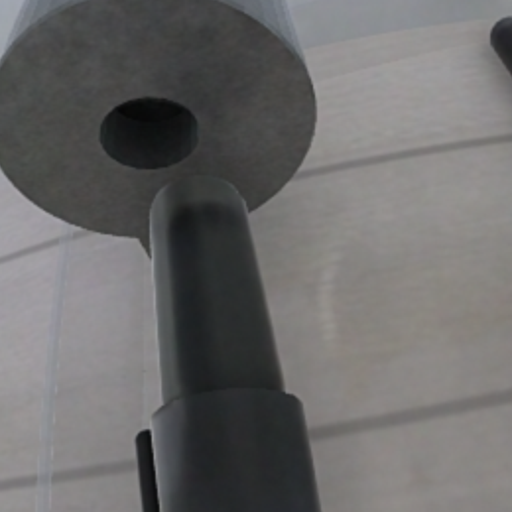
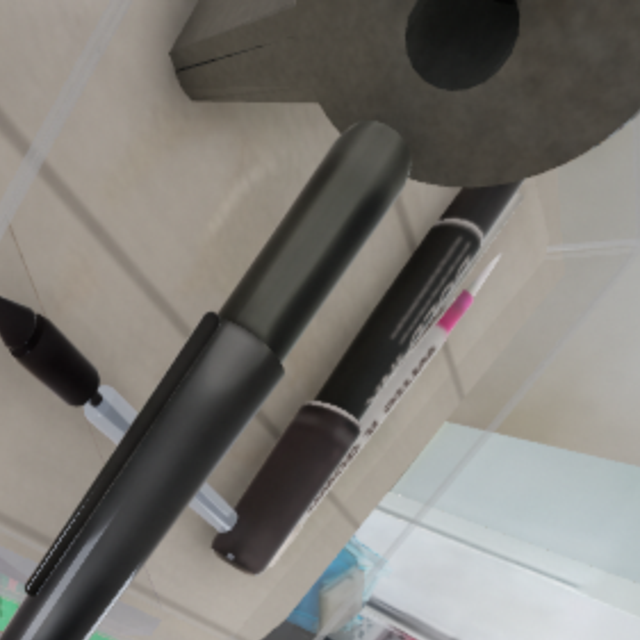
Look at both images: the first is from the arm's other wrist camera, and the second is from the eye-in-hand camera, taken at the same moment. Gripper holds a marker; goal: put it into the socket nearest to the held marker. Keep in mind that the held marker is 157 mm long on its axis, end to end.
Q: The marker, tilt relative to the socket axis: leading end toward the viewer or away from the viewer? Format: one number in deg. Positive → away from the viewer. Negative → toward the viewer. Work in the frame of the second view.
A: -5
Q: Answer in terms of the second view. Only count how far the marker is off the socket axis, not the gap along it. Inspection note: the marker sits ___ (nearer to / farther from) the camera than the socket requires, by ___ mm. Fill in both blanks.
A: Farther from, 7.2 mm
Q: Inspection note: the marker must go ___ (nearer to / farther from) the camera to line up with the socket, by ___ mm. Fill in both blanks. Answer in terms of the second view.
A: Nearer to, 7.2 mm
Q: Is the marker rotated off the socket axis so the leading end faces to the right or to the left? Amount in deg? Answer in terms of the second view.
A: 0°
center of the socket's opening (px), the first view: (149, 135)
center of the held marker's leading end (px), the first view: (195, 197)
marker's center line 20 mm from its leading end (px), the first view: (212, 322)
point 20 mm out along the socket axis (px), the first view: (146, 239)
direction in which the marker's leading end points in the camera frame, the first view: [-0.14, -0.92, 0.36]
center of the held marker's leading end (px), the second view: (380, 148)
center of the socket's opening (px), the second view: (458, 35)
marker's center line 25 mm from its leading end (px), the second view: (269, 308)
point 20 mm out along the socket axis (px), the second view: (356, 185)
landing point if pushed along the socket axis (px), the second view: (425, 82)
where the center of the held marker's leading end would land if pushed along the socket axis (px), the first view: (193, 151)
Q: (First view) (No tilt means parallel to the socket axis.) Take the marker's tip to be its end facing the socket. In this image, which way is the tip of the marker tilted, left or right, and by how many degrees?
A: Left, 4 degrees
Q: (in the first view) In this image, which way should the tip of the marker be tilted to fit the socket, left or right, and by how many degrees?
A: Right, 4 degrees
